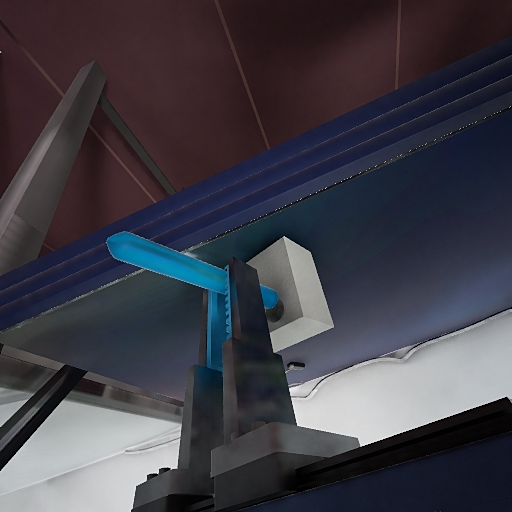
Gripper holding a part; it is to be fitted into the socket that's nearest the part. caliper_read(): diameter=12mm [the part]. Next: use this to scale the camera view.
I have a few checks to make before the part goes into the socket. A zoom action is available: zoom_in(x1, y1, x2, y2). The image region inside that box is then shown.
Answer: zoom_in(200, 250, 310, 360)
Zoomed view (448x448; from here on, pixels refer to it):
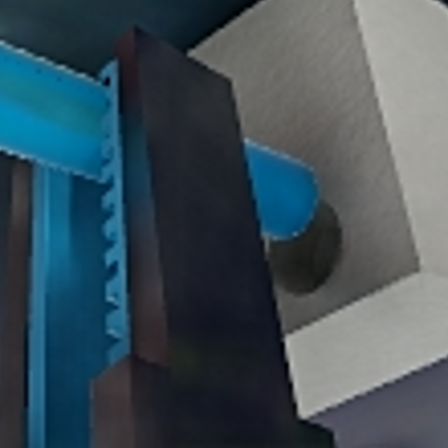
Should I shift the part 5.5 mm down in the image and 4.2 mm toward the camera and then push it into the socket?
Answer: Yes. It's already straight, so go ahead.
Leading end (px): (288, 200)
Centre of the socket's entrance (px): (303, 246)
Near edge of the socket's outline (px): (338, 259)
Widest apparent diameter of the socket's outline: 100 px
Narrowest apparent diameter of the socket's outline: 72 px
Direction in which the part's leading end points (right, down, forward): [0.70, 0.34, 0.63]
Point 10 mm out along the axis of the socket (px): (256, 230)
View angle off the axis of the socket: 44°
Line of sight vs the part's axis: 45°
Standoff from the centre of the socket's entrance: 1.6 mm
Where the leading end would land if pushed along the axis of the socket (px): (295, 203)
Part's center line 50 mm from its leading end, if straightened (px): (12, 99)
